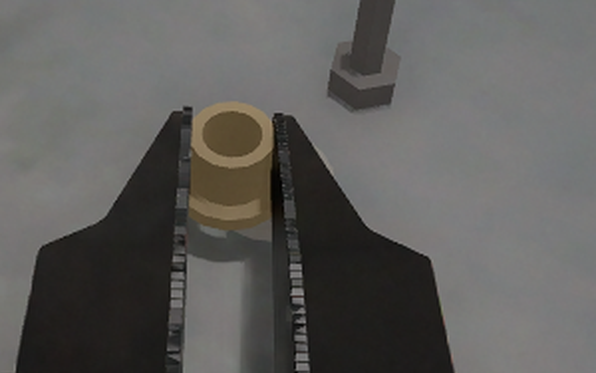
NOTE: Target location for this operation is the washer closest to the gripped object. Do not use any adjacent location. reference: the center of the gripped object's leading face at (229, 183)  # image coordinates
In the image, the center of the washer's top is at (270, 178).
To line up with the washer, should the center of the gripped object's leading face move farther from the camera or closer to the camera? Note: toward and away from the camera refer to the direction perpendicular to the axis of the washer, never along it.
Farther

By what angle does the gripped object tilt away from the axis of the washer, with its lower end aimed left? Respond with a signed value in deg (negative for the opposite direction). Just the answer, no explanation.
-1

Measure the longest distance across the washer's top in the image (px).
129 px

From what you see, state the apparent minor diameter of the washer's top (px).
102 px

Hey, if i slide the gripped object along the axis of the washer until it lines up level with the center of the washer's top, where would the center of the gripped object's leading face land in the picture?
(228, 200)

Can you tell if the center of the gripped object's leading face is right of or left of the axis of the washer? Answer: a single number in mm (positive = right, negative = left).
-5

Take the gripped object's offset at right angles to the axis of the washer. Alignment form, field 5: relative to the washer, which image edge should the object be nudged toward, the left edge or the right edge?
Right edge

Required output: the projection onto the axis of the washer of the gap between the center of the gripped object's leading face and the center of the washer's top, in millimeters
3 mm

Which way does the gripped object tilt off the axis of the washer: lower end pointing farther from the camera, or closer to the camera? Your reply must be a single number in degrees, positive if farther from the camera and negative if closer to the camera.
-1

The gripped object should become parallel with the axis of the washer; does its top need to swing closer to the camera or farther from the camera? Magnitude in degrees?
Closer, 1°

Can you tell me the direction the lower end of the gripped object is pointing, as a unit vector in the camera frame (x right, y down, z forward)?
[-0.06, 0.71, 0.70]
